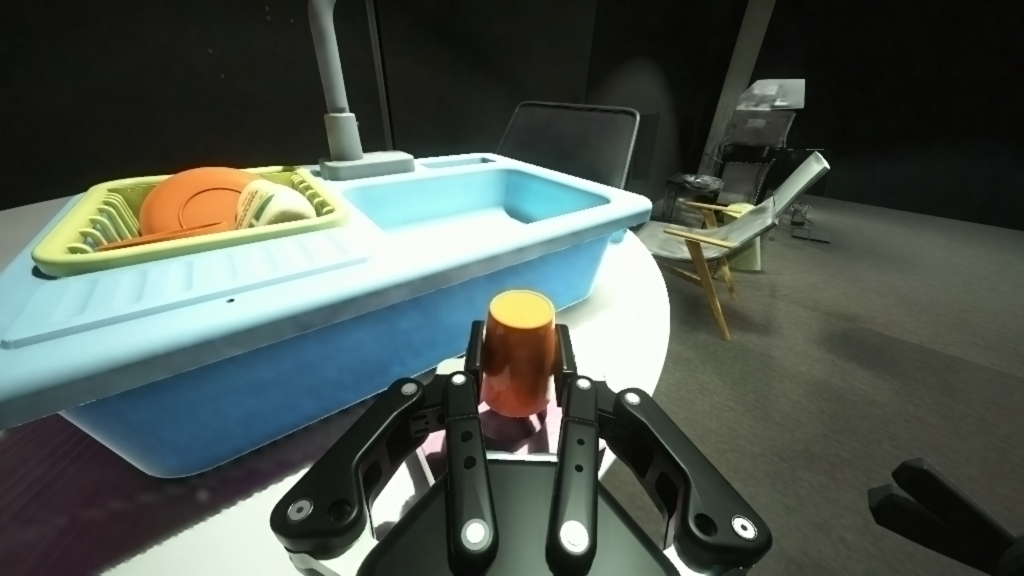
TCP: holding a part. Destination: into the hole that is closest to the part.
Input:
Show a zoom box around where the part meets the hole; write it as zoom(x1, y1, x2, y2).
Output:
zoom(420, 280, 640, 500)
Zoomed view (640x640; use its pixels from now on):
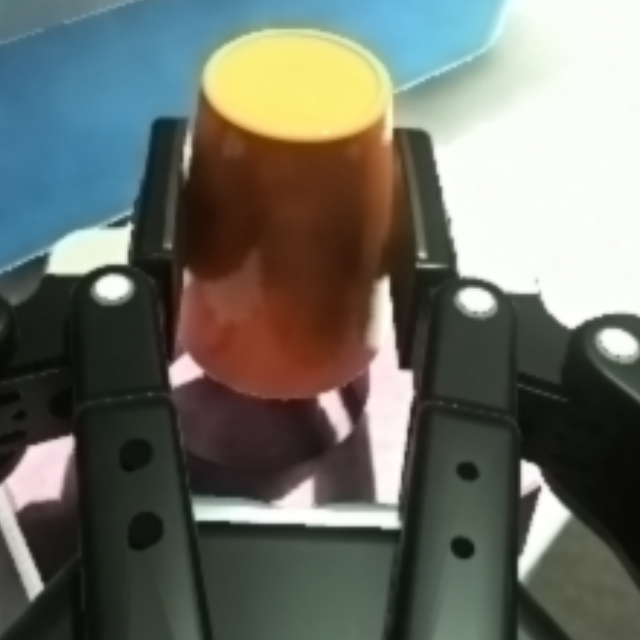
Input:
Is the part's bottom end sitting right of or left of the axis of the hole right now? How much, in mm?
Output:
right, 4 mm
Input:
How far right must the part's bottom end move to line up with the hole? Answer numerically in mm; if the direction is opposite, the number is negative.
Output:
-4
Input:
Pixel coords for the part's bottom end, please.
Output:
[280, 309]
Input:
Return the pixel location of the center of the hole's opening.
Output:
[257, 369]
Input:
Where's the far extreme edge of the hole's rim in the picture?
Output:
[262, 286]
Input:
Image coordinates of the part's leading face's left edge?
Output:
[173, 302]
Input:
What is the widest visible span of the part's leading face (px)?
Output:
215 px
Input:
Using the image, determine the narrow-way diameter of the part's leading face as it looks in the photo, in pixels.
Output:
166 px
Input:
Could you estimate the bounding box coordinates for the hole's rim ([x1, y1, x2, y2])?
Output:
[144, 286, 369, 469]
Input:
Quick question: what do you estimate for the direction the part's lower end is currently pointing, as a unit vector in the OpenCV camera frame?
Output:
[-0.04, 0.85, 0.53]
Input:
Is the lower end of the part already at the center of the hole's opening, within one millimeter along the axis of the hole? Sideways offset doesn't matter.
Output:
no
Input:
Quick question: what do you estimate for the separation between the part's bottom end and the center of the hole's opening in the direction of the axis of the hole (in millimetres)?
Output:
17 mm
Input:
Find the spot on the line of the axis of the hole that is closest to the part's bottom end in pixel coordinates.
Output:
[260, 307]
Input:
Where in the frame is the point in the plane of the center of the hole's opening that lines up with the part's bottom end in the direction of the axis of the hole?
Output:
[276, 370]
